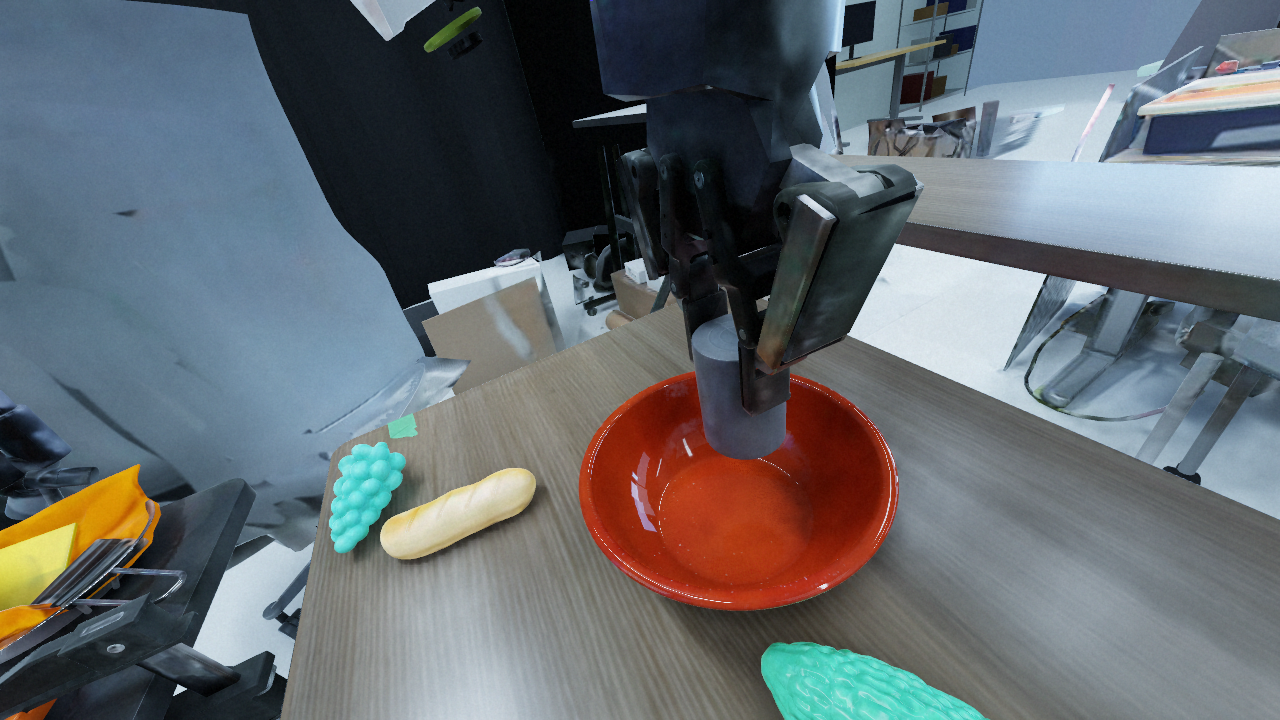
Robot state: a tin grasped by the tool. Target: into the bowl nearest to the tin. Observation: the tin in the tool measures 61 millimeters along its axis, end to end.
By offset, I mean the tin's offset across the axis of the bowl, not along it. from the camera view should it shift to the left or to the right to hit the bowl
to the left

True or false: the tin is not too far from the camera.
False
